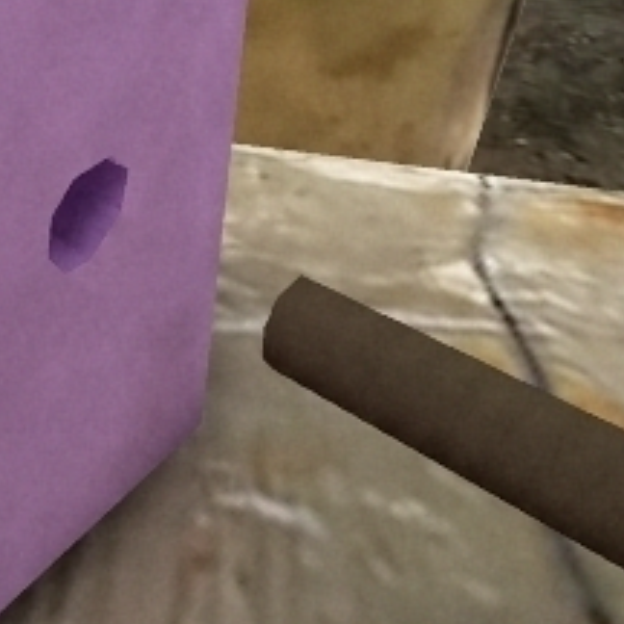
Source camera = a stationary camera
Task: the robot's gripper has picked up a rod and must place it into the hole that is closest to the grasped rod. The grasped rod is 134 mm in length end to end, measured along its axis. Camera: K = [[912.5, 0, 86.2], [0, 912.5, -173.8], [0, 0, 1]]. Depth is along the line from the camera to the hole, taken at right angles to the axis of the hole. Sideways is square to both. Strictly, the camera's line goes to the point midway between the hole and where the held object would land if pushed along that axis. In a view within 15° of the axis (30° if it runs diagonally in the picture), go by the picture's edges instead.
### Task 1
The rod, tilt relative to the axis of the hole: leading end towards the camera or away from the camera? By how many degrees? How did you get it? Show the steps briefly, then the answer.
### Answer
If it were straight, the rod would be seen about 69° from end-on
It's seen about 65° from end-on
Its back end leans 69 - 65 = 4° towards the camera, so its leading end points away from the camera
Answer: Away, 4°
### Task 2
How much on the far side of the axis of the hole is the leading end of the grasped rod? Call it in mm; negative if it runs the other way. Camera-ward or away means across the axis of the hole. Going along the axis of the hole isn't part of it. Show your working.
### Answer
Leading end at (288, 320), hole at (89, 213)
Gap along the axis ≈ 32.4 mm
Pushed straight in, it lands at (91, 211)
Its miss has a component of 0.1 px away from the camera
Scale that way ≈ 3.77 px/mm
Offset = 0.1 / 3.77 = 0.0 mm
Answer: 0.0
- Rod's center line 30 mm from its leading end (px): (550, 456)
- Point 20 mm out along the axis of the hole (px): (203, 276)
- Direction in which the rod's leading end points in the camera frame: [-0.72, -0.09, 0.69]
